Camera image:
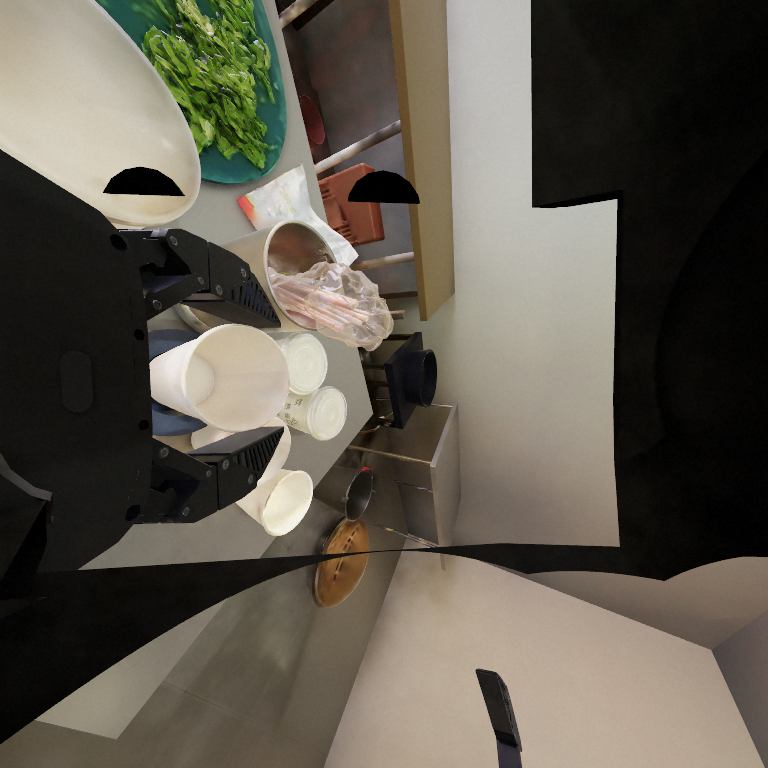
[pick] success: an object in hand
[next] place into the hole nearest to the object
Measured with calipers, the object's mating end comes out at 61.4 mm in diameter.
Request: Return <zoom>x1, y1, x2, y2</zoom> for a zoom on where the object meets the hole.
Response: <zoom>70, 270, 290, 490</zoom>
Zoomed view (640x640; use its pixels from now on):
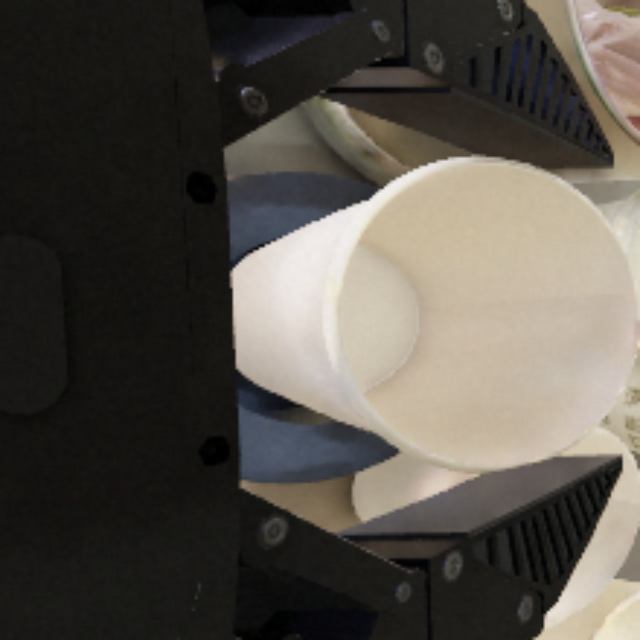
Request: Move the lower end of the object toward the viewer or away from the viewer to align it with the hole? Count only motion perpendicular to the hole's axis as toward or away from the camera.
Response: Away
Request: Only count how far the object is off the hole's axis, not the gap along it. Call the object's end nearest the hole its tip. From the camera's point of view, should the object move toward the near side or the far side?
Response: Toward the far side.
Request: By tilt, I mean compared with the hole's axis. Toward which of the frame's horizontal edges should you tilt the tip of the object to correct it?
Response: Toward the top edge
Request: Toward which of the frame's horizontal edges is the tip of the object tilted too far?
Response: Toward the bottom edge
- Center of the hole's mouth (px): (326, 329)
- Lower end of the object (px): (323, 318)
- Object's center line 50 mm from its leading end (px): (409, 317)
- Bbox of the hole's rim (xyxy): [195, 233, 429, 424]
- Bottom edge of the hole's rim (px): (305, 424)
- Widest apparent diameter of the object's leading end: 200 px
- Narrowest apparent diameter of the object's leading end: 163 px
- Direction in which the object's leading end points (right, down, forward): [-0.89, 0.00, 0.46]
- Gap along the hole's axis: 8 mm
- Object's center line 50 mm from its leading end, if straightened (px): (409, 329)
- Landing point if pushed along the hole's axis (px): (310, 316)
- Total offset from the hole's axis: 6 mm
